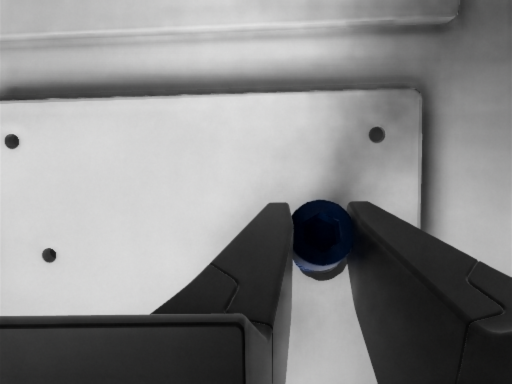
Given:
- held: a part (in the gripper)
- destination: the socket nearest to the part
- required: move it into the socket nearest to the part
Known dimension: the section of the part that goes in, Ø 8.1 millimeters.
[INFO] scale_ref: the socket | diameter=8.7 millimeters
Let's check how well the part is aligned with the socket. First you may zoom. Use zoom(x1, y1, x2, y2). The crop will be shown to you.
zoom(230, 160, 380, 310)
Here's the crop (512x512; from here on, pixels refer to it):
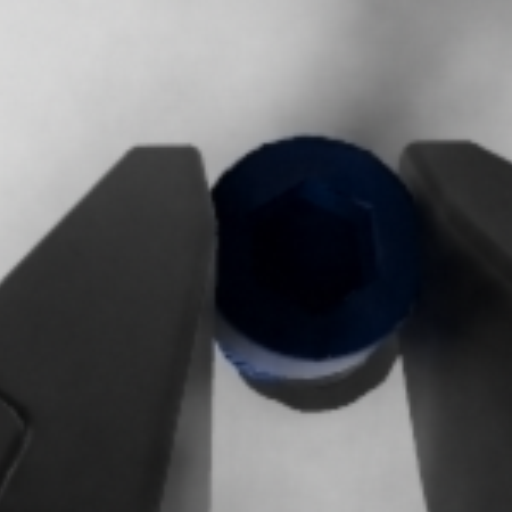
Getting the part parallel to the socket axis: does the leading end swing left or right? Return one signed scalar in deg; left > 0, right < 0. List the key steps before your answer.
Leading end at x=268, y=320
20 mm back along its center line: x=297, y=270
If it were straight, that would be at x=263, y=402
The difference has a component of 32.5 px right
At about 17.05 px/mm, that's 32.5 / 17.05 = 1.9 mm
Its tail end leans asin(1.9 / 20) = 5° that way, so its leading end points left
Answer: -5
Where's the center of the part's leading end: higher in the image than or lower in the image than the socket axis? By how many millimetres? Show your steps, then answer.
Leading end at x=268, y=320, socket at x=312, y=329
Gap along the axis ≈ 3.4 mm
Pushed straight in, it lands at x=268, y=309
Its miss has a component of 19.1 px toward the top of the picture
Scale that way ≈ 13.73 px/mm
Offset = 19.1 / 13.73 = 1.4 mm
Answer: 1.4 mm higher
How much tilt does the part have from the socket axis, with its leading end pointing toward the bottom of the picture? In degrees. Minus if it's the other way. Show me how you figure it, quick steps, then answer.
Leading end at x=268, y=320
20 mm back along its center line: x=297, y=270
If it were straight, that would be at x=263, y=402
The difference has a component of 125.5 px toward the top of the picture
At about 16.55 px/mm, that's 125.5 / 16.55 = 7.6 mm
Its tail end leans asin(7.6 / 20) = 22° that way, so its leading end points toward the bottom of the picture
Answer: 22
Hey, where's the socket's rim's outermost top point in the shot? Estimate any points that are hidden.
x=312, y=268
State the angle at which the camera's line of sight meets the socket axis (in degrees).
14
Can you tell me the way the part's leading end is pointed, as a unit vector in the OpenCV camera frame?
[0.01, 0.26, 0.97]
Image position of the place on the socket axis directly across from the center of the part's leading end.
x=312, y=341
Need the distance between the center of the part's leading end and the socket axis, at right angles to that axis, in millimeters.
3.4
